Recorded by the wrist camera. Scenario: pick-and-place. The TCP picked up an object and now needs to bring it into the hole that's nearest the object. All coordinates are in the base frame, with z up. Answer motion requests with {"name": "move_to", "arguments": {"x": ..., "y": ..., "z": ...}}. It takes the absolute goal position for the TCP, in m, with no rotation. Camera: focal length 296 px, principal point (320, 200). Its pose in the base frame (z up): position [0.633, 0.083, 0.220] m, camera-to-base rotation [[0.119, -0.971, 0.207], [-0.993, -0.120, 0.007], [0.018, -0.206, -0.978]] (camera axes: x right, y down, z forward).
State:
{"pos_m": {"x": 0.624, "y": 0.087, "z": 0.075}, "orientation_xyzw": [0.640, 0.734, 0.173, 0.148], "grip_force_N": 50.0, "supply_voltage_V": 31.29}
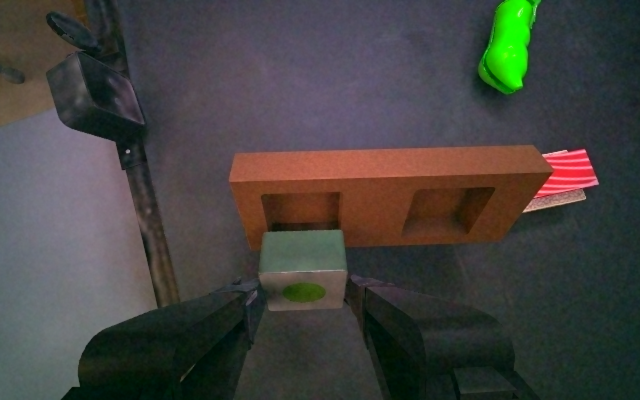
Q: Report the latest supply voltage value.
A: 31.29 V
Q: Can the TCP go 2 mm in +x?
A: {"name": "move_to", "arguments": {"x": 0.626, "y": 0.087, "z": 0.075}}
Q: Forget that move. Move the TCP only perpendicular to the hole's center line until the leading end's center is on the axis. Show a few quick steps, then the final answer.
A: Now at {"x": 0.624, "y": 0.087, "z": 0.075}
Move by {"x": 0.005, "y": 0.001, "z": 0.009}
x: 0.624 + 0.005 = 0.629
y: 0.087 + 0.001 = 0.088
z: 0.075 + 0.009 = 0.084
=> {"name": "move_to", "arguments": {"x": 0.629, "y": 0.088, "z": 0.084}}
